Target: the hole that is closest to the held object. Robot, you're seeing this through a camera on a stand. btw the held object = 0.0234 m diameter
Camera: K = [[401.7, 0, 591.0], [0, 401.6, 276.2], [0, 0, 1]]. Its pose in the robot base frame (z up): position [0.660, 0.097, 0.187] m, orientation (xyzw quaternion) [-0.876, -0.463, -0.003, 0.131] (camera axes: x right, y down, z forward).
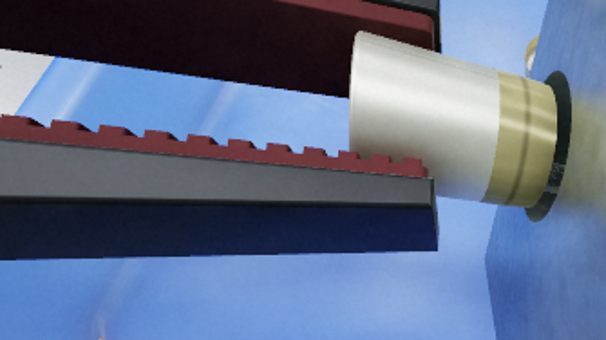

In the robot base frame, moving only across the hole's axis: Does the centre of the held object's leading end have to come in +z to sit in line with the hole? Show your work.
Move down in the image ≈ 0.0 mm, along [0.62, -0.60, -0.50]
Move away from the camera ≈ -1.6 mm, along [-0.59, 0.06, -0.80]
z: 0.0 × -0.5 + -1.6 × -0.8 = 1.3 mm
Answer: yes

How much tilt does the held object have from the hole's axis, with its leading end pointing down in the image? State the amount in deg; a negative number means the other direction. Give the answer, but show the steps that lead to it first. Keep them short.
Leading end at (534,148)
30 mm back along its center line: (356,111)
If it were straight, that would be at (356,110)
The difference has a component of 1.1 px down in the image
At about 6.55 px/mm, that's 1.1 / 6.55 = 0.2 mm
Its rear end leans asin(0.2 / 30) = 0° that way
Answer: 0

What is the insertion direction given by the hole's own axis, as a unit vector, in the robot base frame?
[0.51, 0.80, -0.32]

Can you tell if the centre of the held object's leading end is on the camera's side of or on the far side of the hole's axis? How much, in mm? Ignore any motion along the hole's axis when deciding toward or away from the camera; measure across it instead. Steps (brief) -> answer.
Leading end at (534,148), hole at (542,149)
Gap along the axis ≈ 1.1 mm
Pushed straight in, it lands at (540,149)
Its miss has a component of 2.5 px away from the camera
Scale that way ≈ 1.52 px/mm
Offset = 2.5 / 1.52 = 1.6 mm
Answer: far side, 1.6 mm
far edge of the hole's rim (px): (524,145)
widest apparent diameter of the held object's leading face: 125 px
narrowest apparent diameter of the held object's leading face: 36 px
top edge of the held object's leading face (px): (544,84)
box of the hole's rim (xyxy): [521, 71, 571, 222]
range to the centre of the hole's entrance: 8.1 cm
